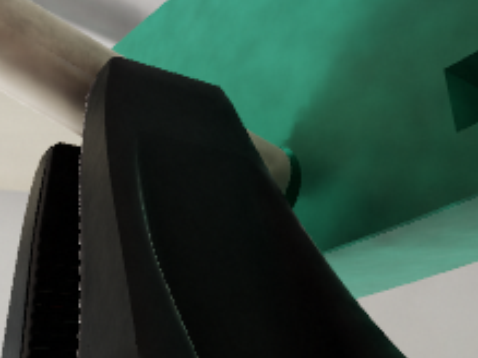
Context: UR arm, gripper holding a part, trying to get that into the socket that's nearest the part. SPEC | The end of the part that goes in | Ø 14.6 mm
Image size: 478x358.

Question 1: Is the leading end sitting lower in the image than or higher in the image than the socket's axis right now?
Lower
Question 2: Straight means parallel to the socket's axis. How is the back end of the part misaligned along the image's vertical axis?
Tilted up
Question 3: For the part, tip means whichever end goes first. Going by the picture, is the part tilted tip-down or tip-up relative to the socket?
tip-down
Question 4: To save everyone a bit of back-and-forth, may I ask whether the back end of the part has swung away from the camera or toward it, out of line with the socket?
Away
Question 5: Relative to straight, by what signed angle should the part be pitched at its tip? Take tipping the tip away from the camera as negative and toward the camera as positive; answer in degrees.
-12°
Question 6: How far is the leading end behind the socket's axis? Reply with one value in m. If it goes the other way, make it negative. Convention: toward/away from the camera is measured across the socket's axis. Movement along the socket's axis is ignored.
-0.003
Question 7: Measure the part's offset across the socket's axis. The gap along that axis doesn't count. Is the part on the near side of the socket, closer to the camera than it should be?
Yes
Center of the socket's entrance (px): [272, 187]
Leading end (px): [271, 190]
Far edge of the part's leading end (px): [254, 187]
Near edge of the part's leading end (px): [290, 194]
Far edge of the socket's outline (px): [247, 180]
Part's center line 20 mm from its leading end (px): [175, 138]
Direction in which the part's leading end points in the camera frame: [0.81, 0.51, 0.30]
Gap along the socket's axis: 0.003 m
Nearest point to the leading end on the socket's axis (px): [261, 184]
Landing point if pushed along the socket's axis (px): [281, 193]
